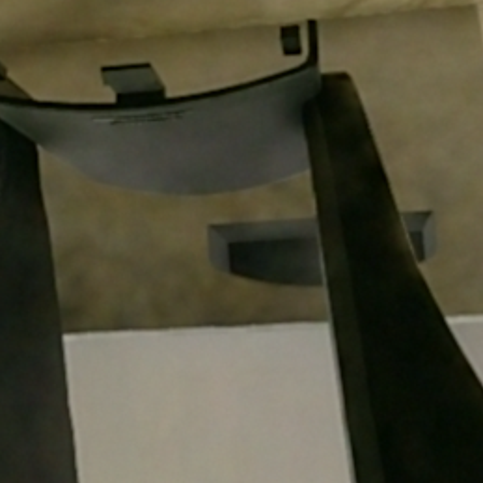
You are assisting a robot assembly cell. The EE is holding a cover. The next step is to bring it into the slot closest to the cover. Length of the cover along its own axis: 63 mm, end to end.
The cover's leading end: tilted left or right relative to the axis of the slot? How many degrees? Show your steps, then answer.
Leading end at [207, 171]
50 mm back along its center line: [148, 89]
If it were straight, that would be at [140, 89]
The difference has a component of 8.4 px right
At about 8.73 px/mm, that's 8.4 / 8.73 = 1.0 mm
Its tail end leans asin(1.0 / 50) = 1° that way, so its leading end points left
So: left, 1°
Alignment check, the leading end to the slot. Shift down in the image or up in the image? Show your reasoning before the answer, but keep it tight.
Leading end at [207, 171], slot at [321, 251]
Gap along the axis ≈ 30.7 mm
Pushed straight in, it lands at [230, 200]
Its miss has a component of 53.3 px up in the image
Scale that way ≈ 5.33 px/mm
Offset = 53.3 / 5.33 = 10.0 mm
So: down
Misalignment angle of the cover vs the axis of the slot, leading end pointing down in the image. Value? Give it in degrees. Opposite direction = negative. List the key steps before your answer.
Leading end at [207, 171]
50 mm back along its center line: [148, 89]
If it were straight, that would be at [140, 89]
The difference has a component of 0.0 px down in the image
At about 8.6 px/mm, that's 0.0 / 8.6 = 0.0 mm
Its tail end leans asin(0.0 / 50) = 0° that way
So: 0
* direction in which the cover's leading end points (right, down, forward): [0.16, 0.32, 0.93]
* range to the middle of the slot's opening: 17.9 cm
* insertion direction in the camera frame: [0.18, 0.32, 0.93]
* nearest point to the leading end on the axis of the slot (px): [314, 231]
